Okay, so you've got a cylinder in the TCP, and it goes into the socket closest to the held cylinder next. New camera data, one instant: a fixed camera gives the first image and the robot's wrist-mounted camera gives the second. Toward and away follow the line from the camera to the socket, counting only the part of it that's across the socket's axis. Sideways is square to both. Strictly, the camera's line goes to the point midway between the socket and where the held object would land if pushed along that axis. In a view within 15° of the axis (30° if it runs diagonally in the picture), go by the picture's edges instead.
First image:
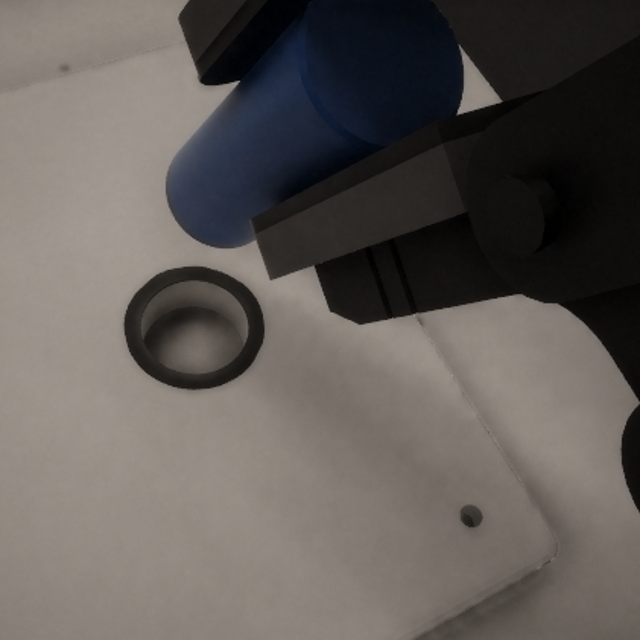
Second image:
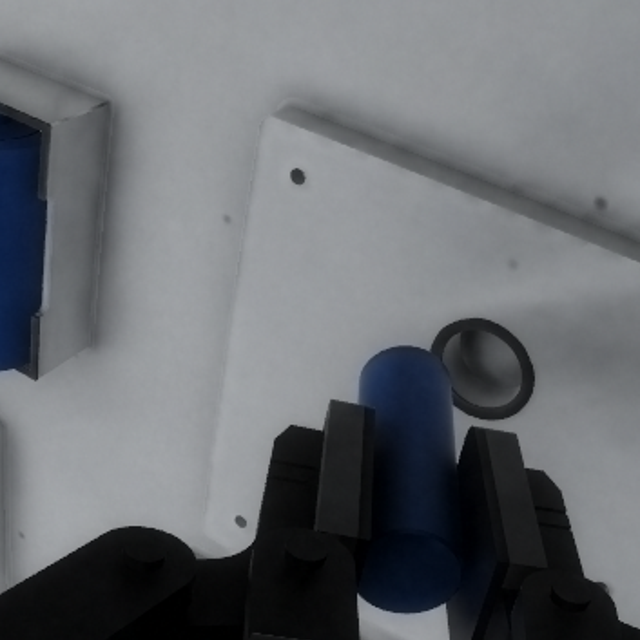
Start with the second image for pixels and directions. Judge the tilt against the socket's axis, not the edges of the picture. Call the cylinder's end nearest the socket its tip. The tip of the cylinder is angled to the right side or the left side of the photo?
It is angled to the left side.

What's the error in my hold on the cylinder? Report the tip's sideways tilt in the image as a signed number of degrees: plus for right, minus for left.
-23°

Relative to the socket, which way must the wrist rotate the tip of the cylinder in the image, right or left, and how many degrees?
Right, 23 degrees

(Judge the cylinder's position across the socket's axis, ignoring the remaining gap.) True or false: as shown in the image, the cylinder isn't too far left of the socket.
False

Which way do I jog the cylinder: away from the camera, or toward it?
away
